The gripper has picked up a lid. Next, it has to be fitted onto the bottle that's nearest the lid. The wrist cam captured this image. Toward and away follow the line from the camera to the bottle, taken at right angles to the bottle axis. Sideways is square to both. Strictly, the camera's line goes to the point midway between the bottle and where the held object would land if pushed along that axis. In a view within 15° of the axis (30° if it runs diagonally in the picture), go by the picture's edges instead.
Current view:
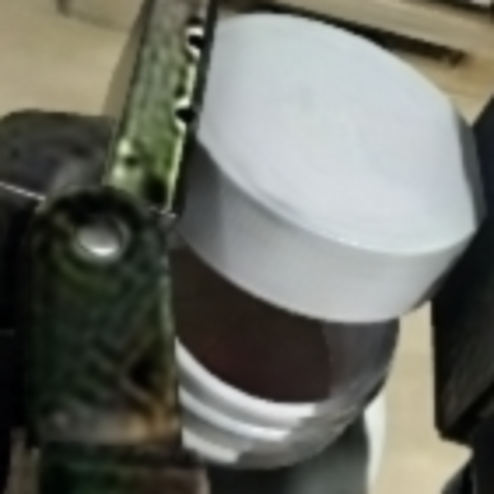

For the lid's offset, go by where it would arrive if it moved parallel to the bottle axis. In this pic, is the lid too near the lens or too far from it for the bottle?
Too far
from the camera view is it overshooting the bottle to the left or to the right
to the left
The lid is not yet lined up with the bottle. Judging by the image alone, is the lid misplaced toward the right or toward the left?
Toward the left
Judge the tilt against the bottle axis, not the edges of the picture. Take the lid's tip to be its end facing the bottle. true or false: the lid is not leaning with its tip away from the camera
true
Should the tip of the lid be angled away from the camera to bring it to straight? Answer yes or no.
yes
